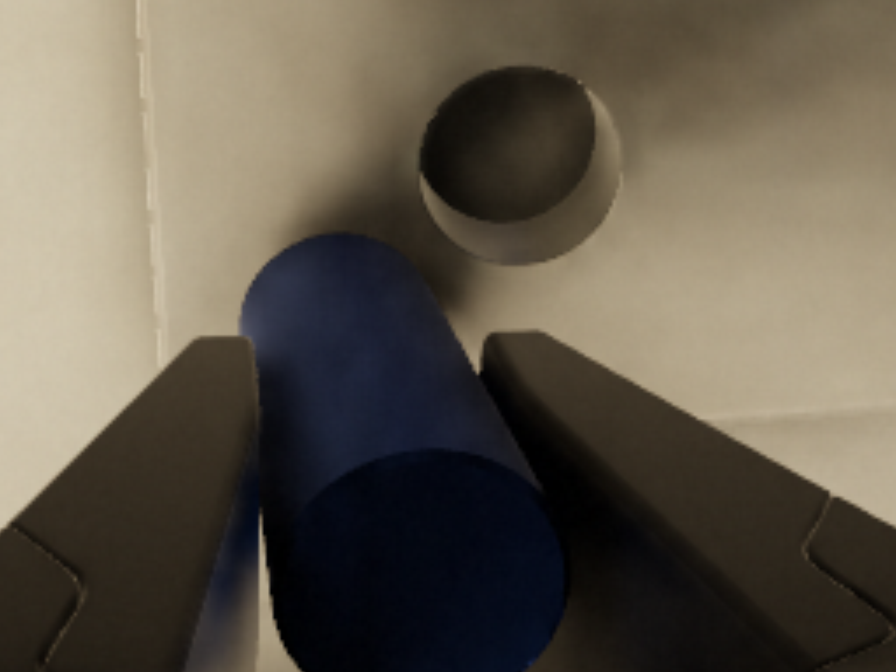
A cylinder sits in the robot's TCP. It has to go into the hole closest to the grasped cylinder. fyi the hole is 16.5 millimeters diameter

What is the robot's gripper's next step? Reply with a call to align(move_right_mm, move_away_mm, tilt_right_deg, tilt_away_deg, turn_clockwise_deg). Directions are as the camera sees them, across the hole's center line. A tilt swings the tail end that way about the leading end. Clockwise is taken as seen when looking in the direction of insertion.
align(17.4, -9.9, -6, 0, 0)
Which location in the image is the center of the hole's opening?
[520, 166]
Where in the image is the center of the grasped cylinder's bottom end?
[337, 326]
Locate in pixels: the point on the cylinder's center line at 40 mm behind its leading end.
[402, 524]
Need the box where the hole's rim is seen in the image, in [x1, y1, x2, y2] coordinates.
[420, 67, 620, 264]
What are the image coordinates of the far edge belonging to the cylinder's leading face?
[356, 416]
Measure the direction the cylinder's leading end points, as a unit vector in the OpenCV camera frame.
[-0.06, -0.12, 0.99]
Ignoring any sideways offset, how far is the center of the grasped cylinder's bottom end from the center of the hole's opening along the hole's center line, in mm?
Can't tell exactly when looking along the axis: about 0 to 7 mm. A side view would help.
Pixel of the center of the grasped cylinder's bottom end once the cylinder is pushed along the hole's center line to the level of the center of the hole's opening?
[337, 317]
